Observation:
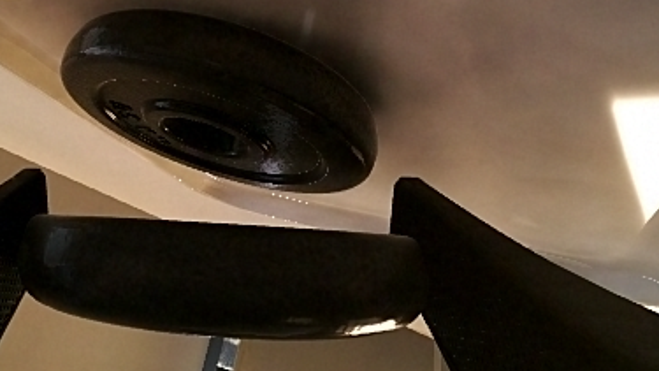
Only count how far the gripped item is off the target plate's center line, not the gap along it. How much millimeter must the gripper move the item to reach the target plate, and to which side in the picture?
11 mm to the left
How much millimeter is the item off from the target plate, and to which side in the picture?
11 mm to the right
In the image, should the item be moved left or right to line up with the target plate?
Left
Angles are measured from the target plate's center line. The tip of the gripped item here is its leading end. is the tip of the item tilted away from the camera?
no
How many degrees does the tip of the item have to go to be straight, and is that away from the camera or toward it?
5°, away from the camera
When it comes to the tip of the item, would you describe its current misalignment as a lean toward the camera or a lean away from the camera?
Toward
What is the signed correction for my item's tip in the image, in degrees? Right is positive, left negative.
15°
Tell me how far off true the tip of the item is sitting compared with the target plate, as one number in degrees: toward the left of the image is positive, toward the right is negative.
15°
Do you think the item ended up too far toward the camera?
Yes
